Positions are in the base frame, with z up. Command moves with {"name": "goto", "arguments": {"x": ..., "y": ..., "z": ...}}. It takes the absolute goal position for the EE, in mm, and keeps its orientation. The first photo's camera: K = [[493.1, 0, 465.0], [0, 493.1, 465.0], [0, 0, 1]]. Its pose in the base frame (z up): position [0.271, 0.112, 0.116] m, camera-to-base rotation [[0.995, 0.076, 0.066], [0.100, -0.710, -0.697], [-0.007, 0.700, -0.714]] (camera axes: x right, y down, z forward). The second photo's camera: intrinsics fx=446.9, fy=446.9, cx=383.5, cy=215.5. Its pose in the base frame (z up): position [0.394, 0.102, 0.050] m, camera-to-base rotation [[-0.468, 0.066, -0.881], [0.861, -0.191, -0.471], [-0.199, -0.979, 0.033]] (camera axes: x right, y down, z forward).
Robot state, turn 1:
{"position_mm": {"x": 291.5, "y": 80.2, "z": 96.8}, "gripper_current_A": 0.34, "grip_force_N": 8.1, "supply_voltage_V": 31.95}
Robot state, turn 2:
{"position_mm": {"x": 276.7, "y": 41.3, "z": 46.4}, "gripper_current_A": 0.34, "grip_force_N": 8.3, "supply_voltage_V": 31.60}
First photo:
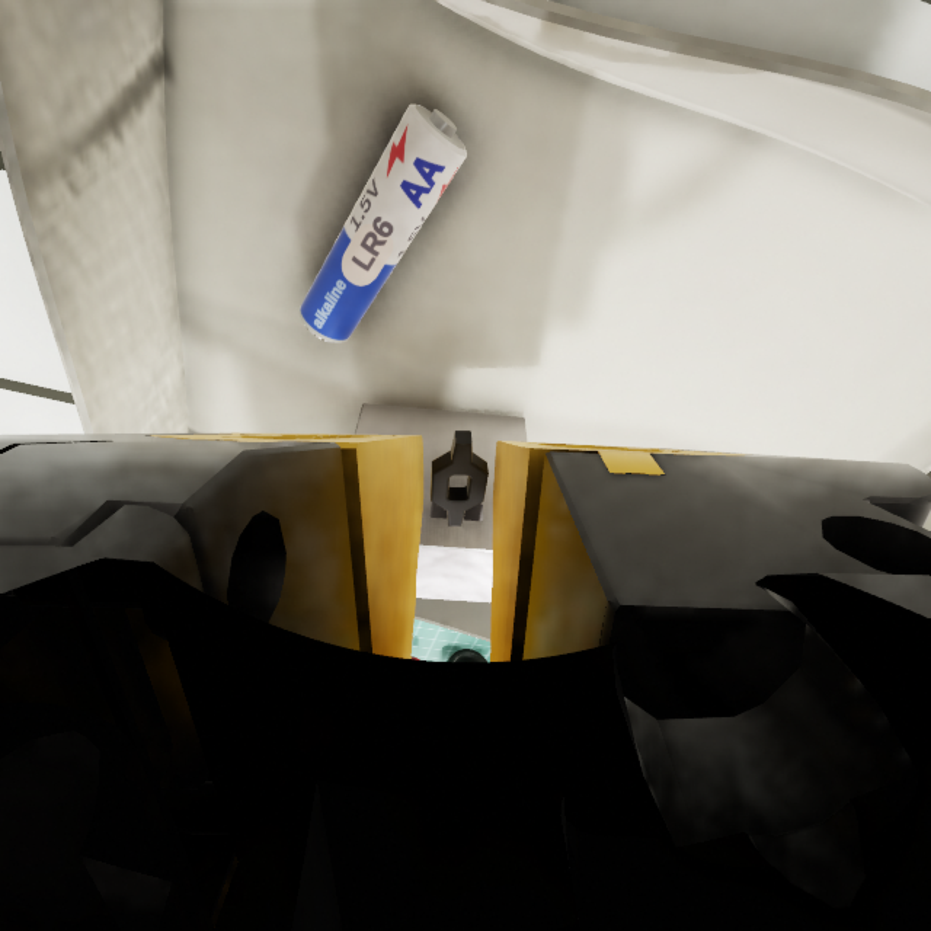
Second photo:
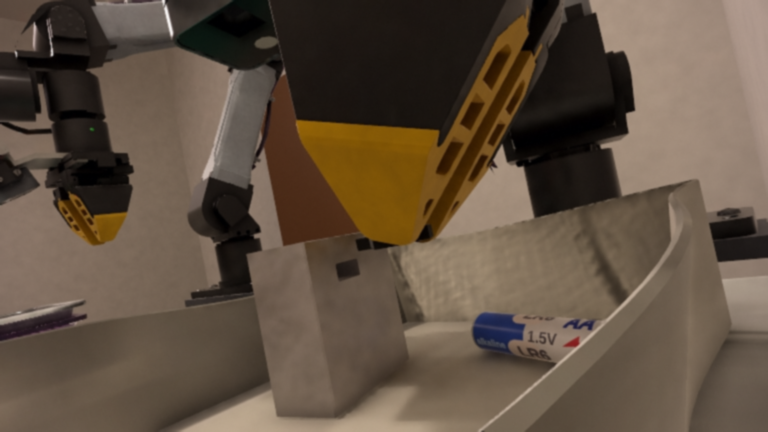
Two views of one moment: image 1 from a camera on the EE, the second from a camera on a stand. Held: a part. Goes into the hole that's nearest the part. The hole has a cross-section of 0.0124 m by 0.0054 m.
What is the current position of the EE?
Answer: {"x": 276.7, "y": 41.3, "z": 46.4}
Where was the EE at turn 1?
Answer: {"x": 291.5, "y": 80.2, "z": 96.8}
